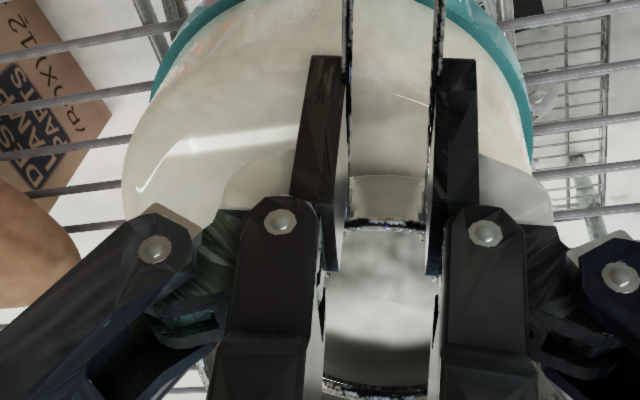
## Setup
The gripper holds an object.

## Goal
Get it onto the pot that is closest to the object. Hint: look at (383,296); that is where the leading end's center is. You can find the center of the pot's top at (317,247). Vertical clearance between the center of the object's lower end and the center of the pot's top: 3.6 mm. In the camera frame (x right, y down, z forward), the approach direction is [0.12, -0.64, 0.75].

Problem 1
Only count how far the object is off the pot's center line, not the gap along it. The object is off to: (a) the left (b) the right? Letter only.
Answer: b
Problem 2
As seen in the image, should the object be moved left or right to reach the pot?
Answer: Left
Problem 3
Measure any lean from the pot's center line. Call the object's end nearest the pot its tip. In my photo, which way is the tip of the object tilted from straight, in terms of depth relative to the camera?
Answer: Away from the camera
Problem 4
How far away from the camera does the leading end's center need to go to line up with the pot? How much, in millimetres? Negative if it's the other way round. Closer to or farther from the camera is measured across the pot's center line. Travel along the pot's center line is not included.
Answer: -12.8
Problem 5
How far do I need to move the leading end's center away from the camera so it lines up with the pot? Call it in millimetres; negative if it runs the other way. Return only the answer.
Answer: -12.8
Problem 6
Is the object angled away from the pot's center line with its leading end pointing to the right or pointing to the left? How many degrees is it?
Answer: Left, 1°
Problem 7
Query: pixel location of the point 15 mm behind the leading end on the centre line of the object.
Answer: (382,335)
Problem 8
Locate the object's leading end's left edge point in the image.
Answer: (236,278)
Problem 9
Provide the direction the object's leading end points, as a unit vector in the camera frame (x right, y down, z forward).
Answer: [0.11, -0.59, 0.80]
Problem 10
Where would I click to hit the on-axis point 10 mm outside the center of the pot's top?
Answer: (313,273)
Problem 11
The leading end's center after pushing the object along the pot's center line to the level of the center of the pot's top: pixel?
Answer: (384,286)
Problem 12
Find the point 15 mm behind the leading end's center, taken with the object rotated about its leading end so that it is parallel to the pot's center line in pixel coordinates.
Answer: (381,337)
